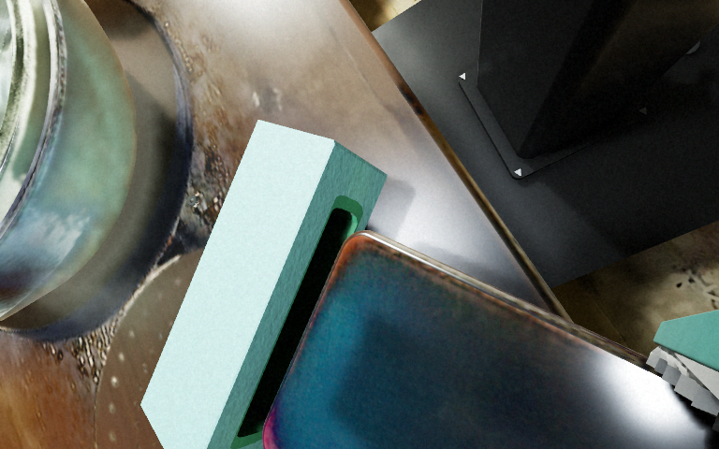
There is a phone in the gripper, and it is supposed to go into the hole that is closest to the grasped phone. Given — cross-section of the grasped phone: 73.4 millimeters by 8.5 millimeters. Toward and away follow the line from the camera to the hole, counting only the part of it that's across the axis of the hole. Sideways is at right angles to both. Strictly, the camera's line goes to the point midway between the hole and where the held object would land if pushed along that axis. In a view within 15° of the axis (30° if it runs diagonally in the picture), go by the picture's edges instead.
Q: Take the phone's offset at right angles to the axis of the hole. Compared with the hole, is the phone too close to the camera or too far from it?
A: Too close

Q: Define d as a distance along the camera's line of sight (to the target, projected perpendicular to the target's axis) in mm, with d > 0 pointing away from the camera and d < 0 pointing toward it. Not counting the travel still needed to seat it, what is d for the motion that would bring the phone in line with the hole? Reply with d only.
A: 2

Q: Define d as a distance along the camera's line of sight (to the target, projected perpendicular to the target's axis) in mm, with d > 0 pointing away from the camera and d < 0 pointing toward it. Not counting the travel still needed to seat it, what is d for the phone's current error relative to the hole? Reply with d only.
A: -2
